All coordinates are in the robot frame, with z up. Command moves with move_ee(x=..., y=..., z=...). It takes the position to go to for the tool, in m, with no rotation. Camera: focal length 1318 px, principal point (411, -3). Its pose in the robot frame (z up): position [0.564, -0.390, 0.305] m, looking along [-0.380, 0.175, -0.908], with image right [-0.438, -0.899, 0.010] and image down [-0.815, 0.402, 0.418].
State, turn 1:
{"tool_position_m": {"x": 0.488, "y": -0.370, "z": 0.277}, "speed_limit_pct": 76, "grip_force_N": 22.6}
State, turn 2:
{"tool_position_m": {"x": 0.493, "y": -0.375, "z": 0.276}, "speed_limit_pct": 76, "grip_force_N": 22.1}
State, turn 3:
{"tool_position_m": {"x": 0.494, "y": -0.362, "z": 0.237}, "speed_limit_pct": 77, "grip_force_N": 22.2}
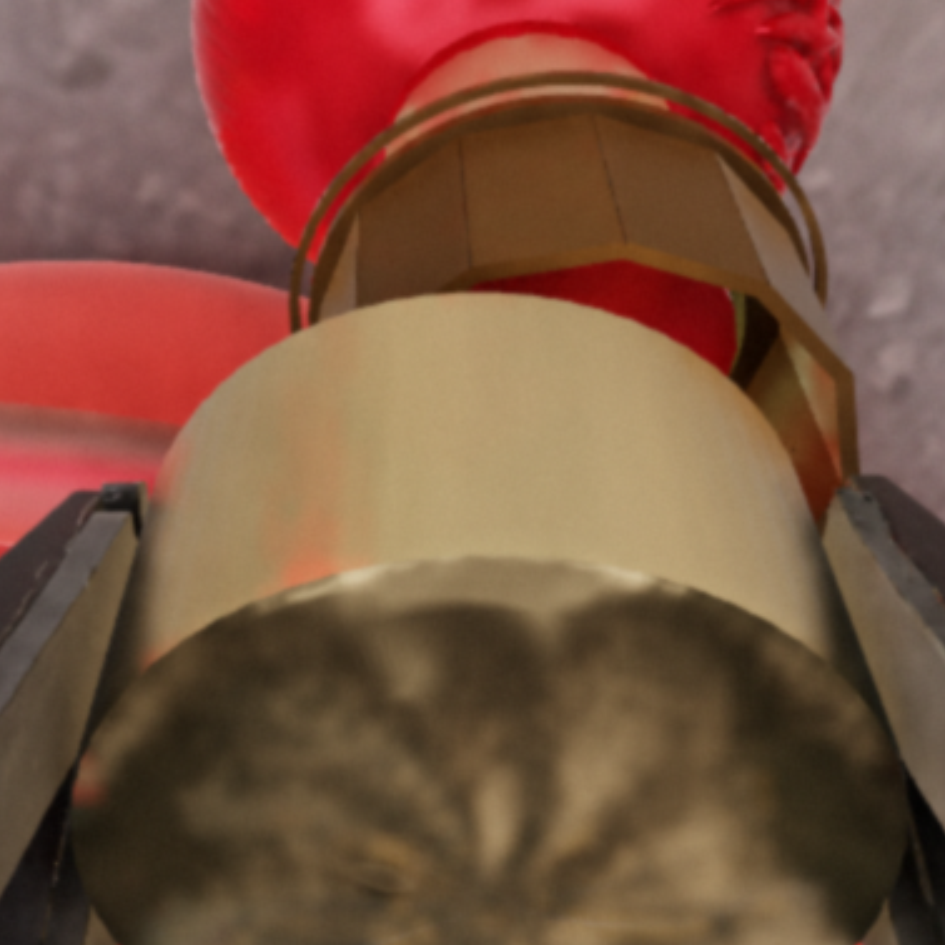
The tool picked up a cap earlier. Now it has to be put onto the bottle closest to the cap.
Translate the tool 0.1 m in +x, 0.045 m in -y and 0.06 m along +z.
move_ee(x=0.594, y=-0.407, z=0.297)
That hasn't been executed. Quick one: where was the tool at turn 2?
{"x": 0.493, "y": -0.375, "z": 0.276}
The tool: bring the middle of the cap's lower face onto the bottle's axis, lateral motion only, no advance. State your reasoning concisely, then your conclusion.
Now at {"x": 0.494, "y": -0.362, "z": 0.237}
Move by {"x": -0.002, "y": -0.009, "z": 0.000}
x: 0.494 - 0.002 = 0.492
y: -0.362 - 0.009 = -0.371
z: 0.237 + 0.000 = 0.237
Answer: move_ee(x=0.492, y=-0.371, z=0.237)
